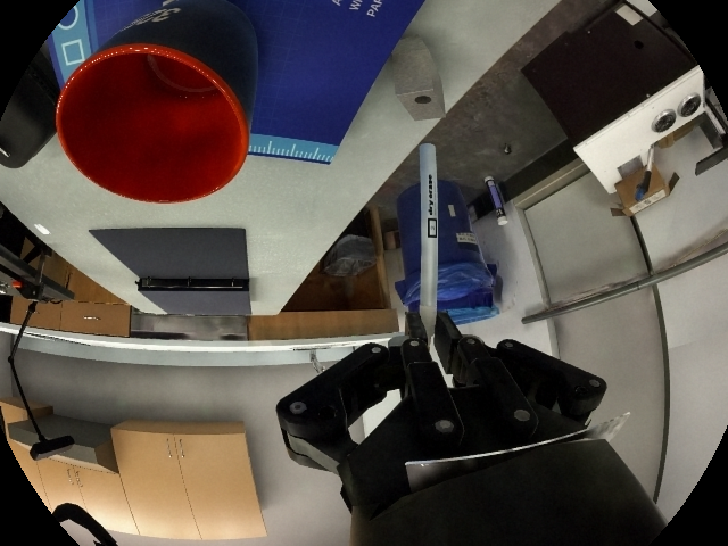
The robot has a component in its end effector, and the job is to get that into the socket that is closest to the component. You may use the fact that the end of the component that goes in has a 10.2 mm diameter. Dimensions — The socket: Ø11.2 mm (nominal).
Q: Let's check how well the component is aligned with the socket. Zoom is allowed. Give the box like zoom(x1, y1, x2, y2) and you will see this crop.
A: zoom(370, 80, 500, 210)
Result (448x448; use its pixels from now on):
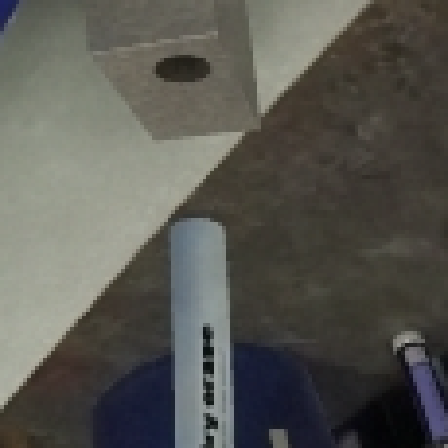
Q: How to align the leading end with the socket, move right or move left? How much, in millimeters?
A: left, 0.3 mm
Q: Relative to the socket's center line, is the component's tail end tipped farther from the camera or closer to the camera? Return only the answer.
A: closer
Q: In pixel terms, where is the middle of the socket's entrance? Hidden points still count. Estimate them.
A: (182,69)
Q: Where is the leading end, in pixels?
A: (196,227)
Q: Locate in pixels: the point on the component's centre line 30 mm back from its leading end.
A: (203,380)
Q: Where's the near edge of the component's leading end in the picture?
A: (196,216)
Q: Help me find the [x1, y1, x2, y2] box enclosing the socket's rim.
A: [153, 55, 211, 82]
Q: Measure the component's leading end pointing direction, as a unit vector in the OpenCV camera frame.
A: [0.01, -1.00, -0.05]
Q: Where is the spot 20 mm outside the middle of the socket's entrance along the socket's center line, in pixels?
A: (190,158)
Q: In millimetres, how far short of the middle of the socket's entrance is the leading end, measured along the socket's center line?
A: 33.7 mm
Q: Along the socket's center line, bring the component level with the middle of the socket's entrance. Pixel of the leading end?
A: (184,73)
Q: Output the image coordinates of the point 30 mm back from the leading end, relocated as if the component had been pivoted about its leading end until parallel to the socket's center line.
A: (204,382)
